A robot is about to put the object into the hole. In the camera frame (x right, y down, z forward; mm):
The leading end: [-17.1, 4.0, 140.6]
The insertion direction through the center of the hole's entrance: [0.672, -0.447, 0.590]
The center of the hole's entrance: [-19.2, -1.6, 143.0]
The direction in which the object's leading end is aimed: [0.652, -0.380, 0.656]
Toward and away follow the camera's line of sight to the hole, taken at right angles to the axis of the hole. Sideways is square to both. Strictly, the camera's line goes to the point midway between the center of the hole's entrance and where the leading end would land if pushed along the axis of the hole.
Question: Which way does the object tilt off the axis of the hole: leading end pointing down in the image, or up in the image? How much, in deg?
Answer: down, 3°

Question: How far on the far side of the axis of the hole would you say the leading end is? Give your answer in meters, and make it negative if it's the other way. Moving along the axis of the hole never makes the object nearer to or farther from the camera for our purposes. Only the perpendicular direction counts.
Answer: -0.0015

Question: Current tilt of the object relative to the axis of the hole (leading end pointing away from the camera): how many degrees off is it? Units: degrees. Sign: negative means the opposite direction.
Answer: +5

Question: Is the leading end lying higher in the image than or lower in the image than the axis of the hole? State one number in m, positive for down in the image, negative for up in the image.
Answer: +0.0058
